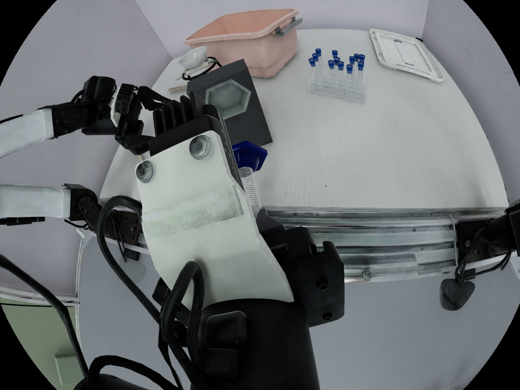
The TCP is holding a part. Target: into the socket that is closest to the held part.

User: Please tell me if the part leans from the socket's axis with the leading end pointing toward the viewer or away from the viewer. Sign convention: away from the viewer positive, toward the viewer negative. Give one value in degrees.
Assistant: -1

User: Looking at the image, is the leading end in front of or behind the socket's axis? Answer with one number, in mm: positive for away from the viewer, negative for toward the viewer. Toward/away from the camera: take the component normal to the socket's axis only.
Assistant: -0.2

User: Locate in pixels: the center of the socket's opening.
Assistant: (227, 100)

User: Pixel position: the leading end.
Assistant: (240, 158)

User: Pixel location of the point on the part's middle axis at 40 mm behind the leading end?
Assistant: (247, 191)

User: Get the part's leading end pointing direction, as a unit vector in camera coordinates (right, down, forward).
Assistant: [-0.22, -0.89, 0.40]

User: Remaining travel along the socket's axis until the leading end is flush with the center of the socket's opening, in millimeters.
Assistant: Can't tell exactly from this far: roughly 97 to 127 mm. A closer look would settle it.

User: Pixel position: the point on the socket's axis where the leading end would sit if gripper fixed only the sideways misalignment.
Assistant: (240, 159)
